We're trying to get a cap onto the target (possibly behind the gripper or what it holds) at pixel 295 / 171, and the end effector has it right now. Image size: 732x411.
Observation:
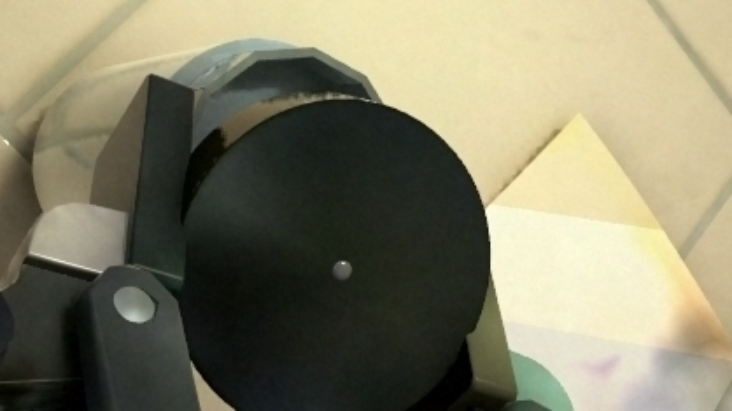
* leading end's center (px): (308,248)
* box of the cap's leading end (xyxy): [153, 91, 451, 405]
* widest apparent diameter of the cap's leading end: 321 px
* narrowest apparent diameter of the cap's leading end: 291 px
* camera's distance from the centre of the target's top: 17.2 cm
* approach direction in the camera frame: [-0.41, 0.09, 0.91]
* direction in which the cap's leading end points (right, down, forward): [-0.31, -0.05, 0.95]
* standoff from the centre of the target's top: 11.5 mm
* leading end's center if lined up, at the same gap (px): (330,173)
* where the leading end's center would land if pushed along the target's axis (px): (274,242)
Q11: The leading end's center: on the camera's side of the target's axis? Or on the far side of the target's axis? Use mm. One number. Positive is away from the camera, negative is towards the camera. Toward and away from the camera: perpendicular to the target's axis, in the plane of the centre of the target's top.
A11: -2.2
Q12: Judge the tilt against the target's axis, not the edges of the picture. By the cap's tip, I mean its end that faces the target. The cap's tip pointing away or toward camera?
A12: away
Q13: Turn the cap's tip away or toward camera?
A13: toward
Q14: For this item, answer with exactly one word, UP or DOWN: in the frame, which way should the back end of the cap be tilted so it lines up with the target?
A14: UP
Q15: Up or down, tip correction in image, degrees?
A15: Down 9°
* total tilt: 10°
